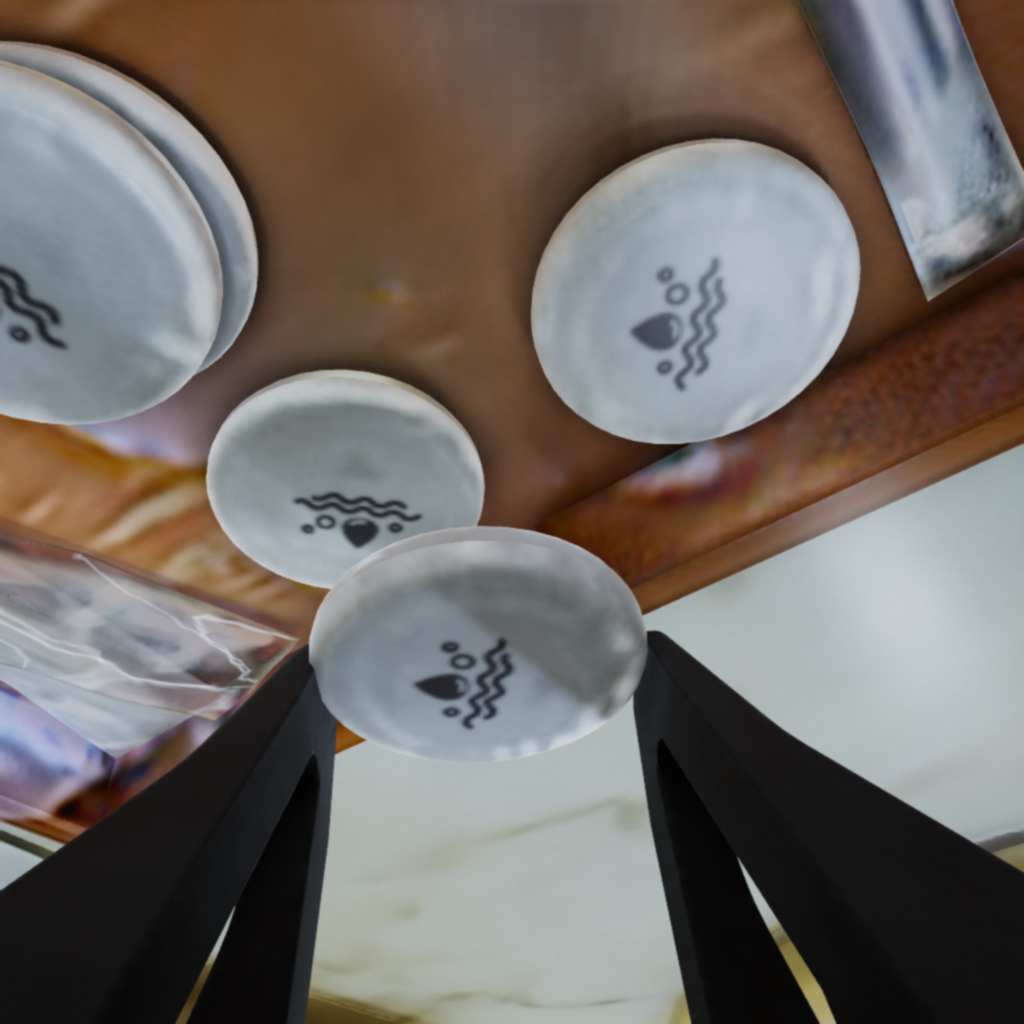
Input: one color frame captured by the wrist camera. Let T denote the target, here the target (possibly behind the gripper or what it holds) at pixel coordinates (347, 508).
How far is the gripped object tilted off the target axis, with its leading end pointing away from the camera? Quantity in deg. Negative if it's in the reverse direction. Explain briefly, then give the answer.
If it were straight, the gripped object would be seen about 53° from end-on
It's seen about 53° from end-on
Its back end leans 53 - 53 = 0°
So: 0
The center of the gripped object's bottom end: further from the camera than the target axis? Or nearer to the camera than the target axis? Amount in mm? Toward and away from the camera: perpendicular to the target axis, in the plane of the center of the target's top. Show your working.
Leading end at (478, 633), target at (347, 508)
Gap along the axis ≈ 27.0 mm
Pushed straight on, it lands at (472, 495)
Its miss has a component of 17.3 px nearer to the camera
Scale that way ≈ 4.62 px/mm
Offset = 17.3 / 4.62 = 3.7 mm
So: nearer, 3.7 mm
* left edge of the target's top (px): (207, 503)
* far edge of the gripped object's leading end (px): (467, 720)
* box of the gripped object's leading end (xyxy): [318, 518, 636, 720]
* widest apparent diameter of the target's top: 271 px
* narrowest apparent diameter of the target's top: 194 px
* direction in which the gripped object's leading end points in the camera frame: [-0.06, -0.70, 0.71]
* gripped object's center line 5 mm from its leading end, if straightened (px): (480, 664)
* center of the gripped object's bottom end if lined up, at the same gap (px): (331, 648)
